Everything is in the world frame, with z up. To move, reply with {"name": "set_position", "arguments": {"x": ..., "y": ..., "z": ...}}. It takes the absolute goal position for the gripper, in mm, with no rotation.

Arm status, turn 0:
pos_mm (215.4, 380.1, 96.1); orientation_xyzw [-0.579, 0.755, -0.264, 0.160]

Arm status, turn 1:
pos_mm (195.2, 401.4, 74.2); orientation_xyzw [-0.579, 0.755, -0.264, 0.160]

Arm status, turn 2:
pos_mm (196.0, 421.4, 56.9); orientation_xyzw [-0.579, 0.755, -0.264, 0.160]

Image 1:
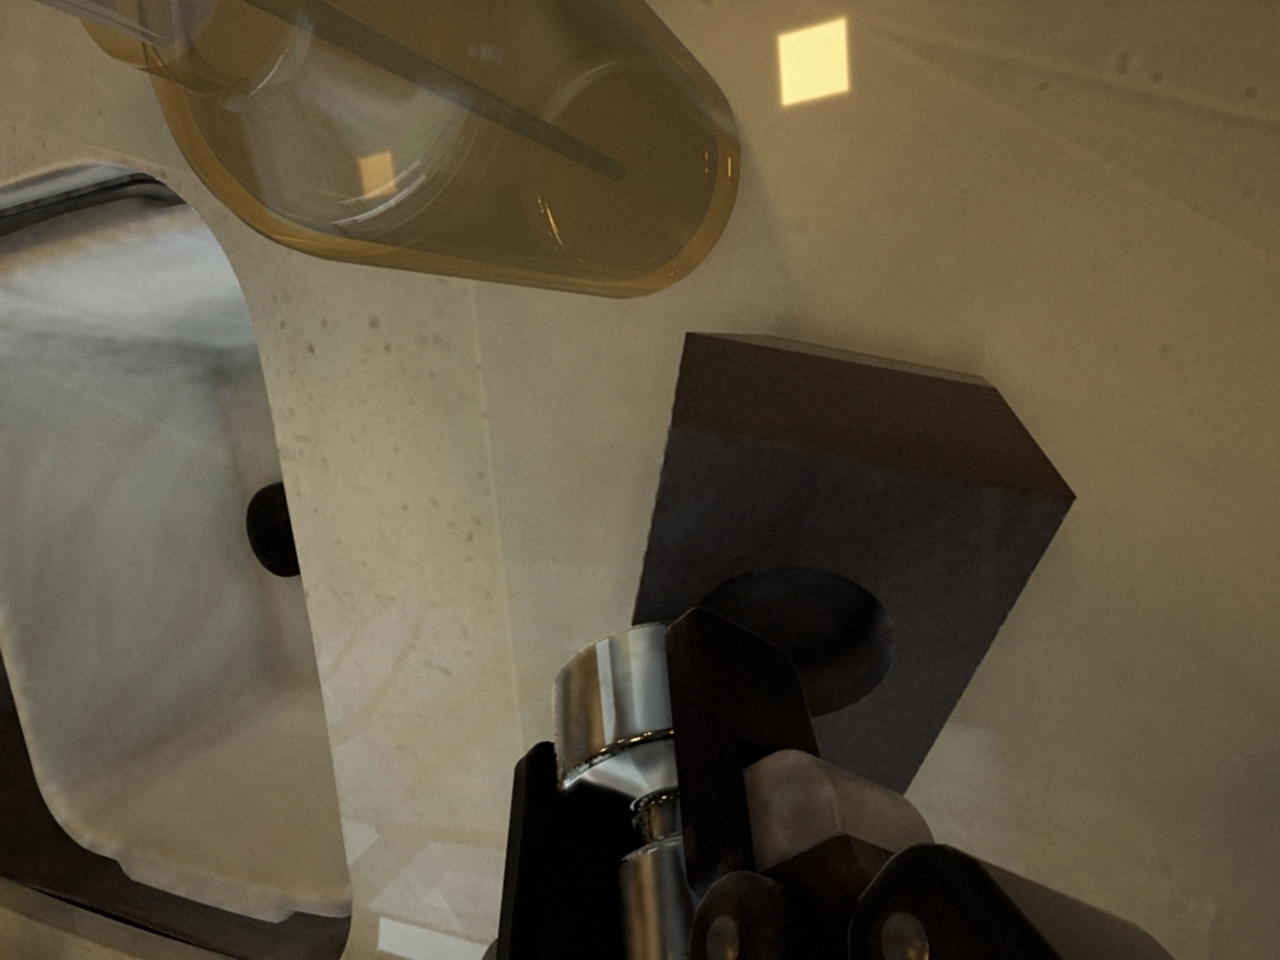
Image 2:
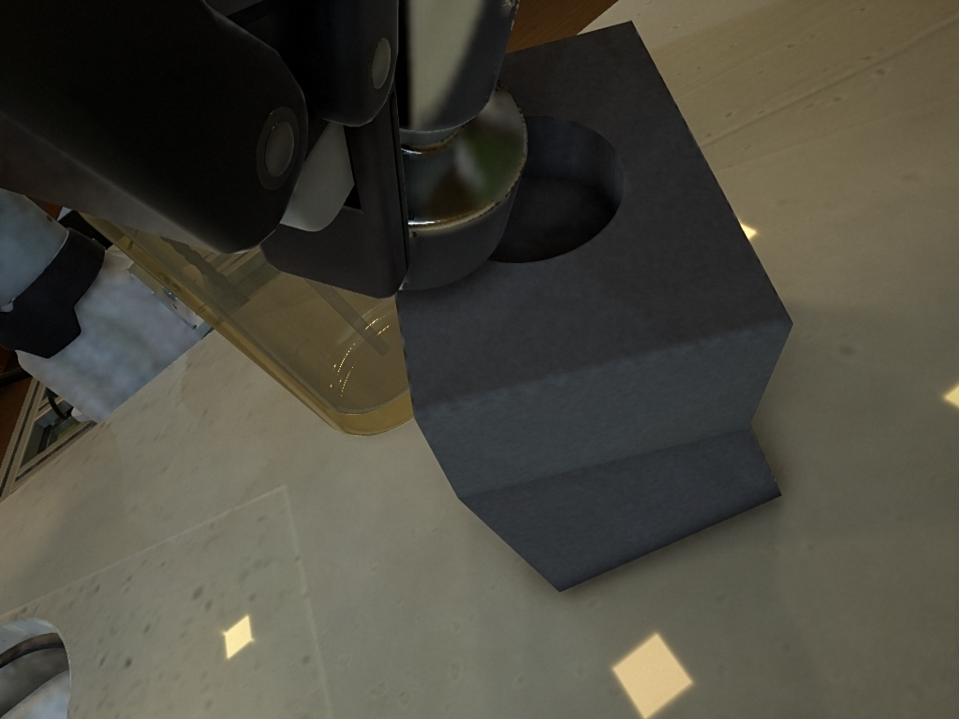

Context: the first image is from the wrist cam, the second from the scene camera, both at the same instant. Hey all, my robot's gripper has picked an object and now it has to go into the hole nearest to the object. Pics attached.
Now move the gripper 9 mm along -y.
{"name": "set_position", "arguments": {"x": 196.0, "y": 412.4, "z": 56.9}}

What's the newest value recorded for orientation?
[-0.579, 0.755, -0.264, 0.160]

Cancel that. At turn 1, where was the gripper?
(195.2, 401.4, 74.2)
